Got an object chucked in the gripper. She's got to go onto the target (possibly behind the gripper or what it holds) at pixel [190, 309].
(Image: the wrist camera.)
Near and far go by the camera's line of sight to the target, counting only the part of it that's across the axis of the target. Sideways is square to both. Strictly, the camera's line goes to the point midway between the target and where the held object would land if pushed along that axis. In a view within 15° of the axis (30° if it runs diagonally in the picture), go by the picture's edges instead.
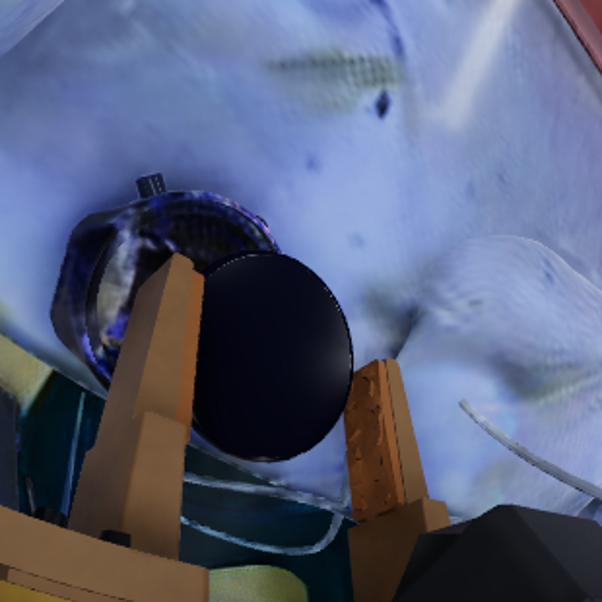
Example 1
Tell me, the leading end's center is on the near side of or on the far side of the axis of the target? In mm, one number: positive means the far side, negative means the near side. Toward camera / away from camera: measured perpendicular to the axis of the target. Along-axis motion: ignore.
+16

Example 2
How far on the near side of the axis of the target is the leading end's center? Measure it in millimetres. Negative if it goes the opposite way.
-16

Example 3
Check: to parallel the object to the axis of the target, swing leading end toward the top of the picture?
yes
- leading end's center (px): [264, 355]
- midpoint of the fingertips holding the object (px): [277, 333]
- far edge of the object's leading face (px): [344, 387]
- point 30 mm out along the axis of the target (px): [264, 341]
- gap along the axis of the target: 8 mm
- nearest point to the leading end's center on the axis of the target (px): [207, 316]
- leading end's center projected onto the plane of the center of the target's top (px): [246, 347]
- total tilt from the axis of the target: 17 degrees
